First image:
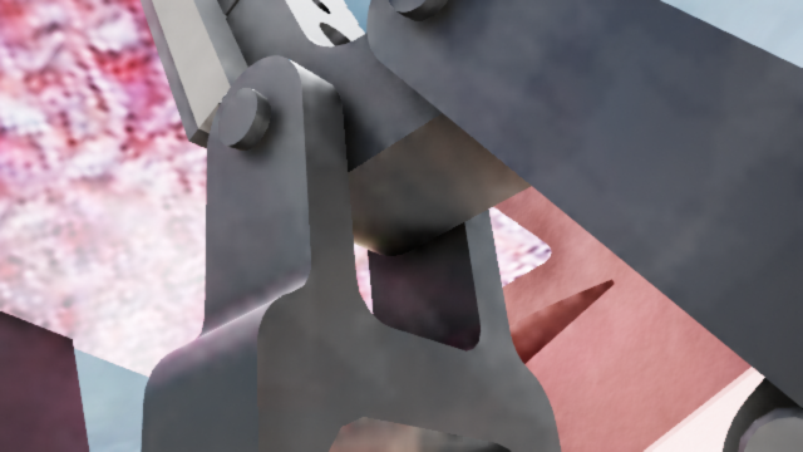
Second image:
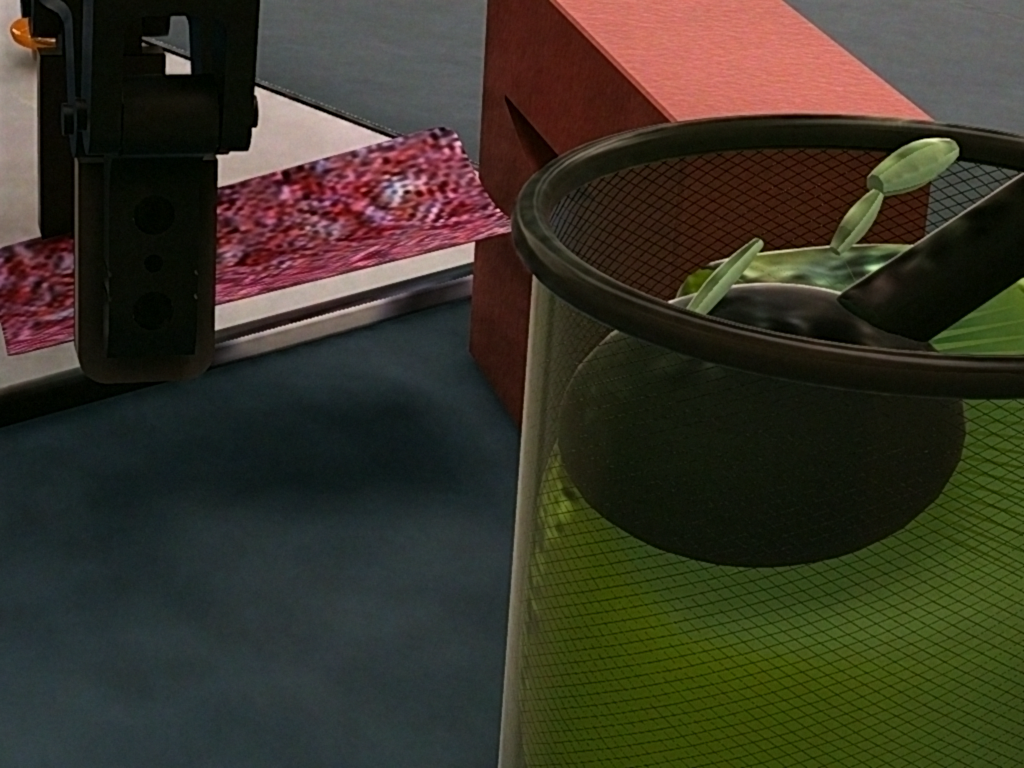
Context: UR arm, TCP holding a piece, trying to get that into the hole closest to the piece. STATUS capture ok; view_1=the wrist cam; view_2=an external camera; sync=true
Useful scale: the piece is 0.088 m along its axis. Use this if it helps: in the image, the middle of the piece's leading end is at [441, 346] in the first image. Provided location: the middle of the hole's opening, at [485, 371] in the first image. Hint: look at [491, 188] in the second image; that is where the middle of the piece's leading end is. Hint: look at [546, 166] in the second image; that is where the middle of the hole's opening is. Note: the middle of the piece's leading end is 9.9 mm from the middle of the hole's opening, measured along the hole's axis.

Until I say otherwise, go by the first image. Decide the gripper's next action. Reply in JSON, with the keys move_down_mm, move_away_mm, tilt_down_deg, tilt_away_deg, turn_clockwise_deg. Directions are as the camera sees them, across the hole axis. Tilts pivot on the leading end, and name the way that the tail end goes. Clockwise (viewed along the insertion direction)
{"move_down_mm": 2.1, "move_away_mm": -3.0, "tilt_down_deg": 9, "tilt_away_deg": -10, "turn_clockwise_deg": 0}
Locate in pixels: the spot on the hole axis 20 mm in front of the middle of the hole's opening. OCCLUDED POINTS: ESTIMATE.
[411, 350]
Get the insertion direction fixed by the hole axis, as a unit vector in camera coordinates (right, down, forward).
[0.67, 0.29, 0.68]
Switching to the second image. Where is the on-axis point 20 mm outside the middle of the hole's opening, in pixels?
[435, 170]
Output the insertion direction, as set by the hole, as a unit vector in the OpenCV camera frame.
[0.96, -0.05, 0.26]
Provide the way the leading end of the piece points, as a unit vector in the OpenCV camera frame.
[0.95, -0.26, 0.16]
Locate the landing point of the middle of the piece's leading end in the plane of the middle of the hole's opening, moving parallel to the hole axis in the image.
[545, 186]
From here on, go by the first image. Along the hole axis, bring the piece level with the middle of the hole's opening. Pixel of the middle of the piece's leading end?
[476, 356]
